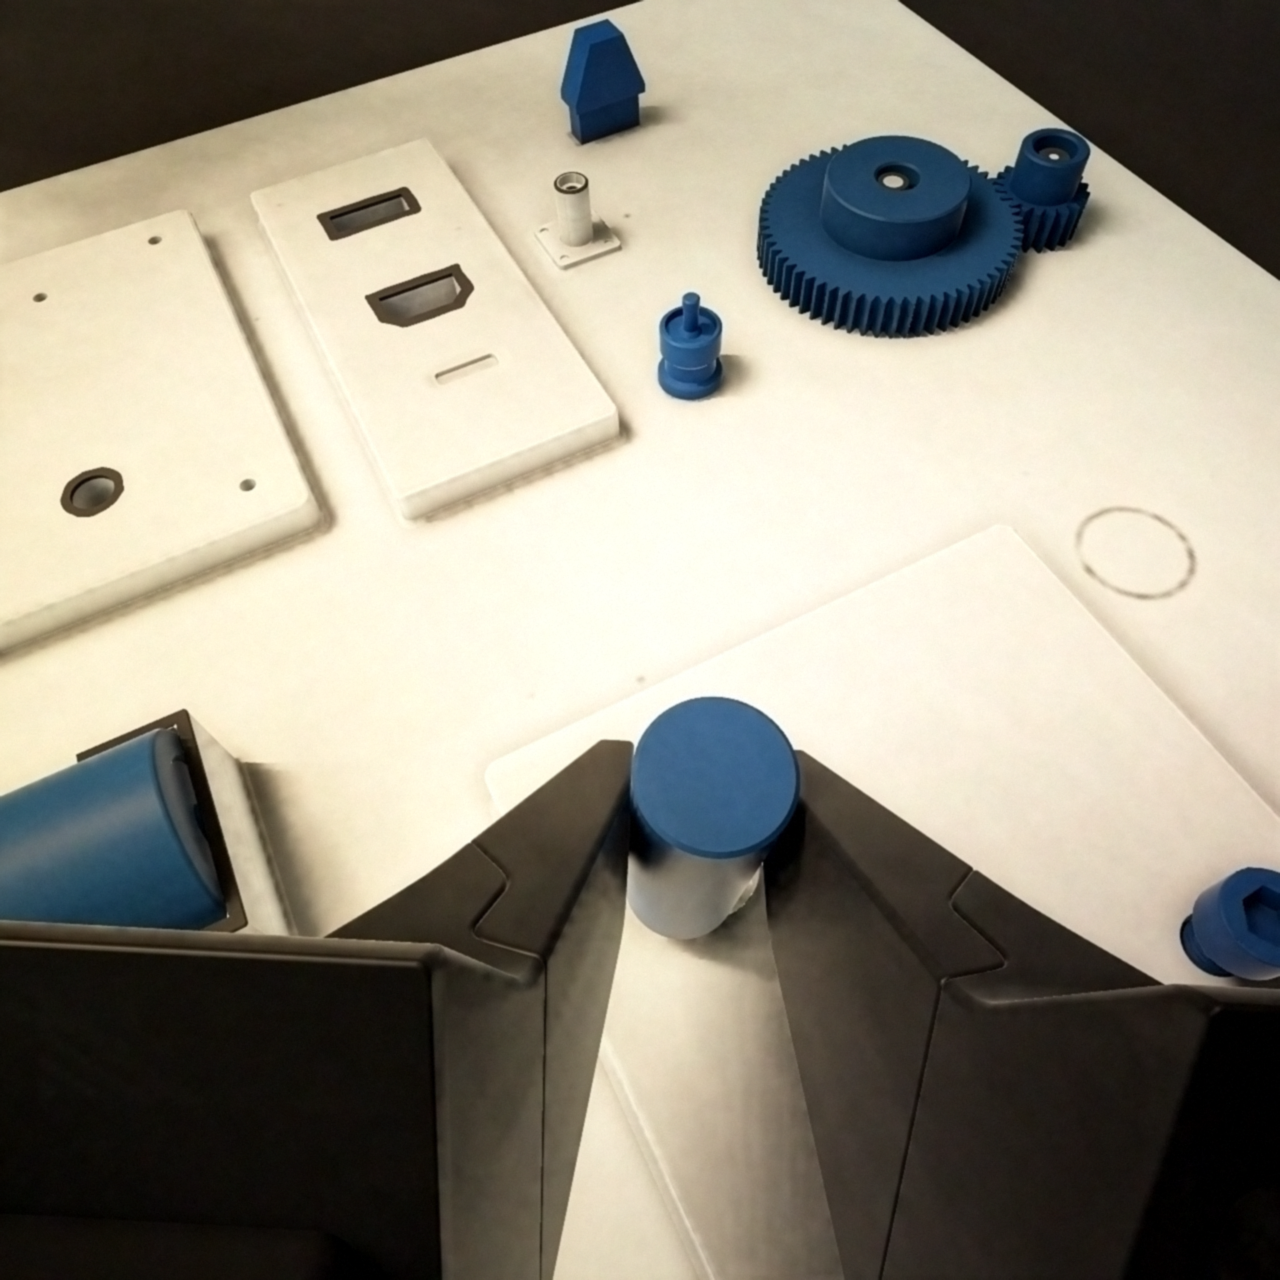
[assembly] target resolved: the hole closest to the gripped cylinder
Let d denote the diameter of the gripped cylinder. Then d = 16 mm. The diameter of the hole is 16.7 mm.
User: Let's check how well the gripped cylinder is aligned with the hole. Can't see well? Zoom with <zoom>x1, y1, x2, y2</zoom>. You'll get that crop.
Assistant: <zoom>440, 630, 910, 1100</zoom>
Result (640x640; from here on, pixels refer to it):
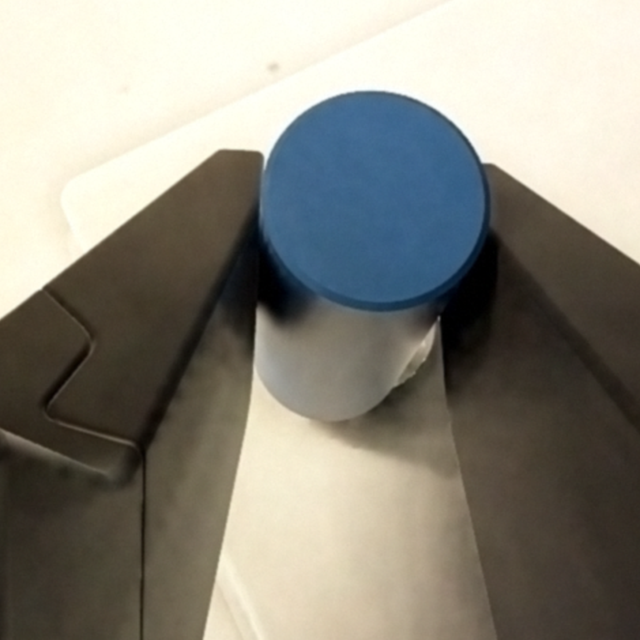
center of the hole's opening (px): [358, 317]
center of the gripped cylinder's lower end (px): [327, 342]
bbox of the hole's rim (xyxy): [283, 246, 433, 393]
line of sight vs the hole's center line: 18 degrees
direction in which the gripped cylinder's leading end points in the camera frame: [-0.03, 0.44, 0.90]
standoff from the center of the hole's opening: 7.5 mm
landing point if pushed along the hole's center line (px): [327, 362]
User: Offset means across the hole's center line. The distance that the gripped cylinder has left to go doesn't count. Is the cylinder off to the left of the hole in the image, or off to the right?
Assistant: It's off to the left.
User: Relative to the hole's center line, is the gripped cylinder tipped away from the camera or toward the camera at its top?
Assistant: toward
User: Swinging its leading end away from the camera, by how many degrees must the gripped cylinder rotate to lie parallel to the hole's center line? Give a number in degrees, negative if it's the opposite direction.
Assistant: -5
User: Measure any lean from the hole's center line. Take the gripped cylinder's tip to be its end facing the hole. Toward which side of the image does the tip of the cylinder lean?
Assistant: Left
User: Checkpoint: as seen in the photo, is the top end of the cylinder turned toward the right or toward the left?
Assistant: right
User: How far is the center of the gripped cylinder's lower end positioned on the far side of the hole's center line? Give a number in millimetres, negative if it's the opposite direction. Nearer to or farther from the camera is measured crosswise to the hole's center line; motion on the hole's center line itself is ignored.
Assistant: -5.1
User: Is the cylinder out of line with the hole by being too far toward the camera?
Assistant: Yes
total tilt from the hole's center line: 6 degrees
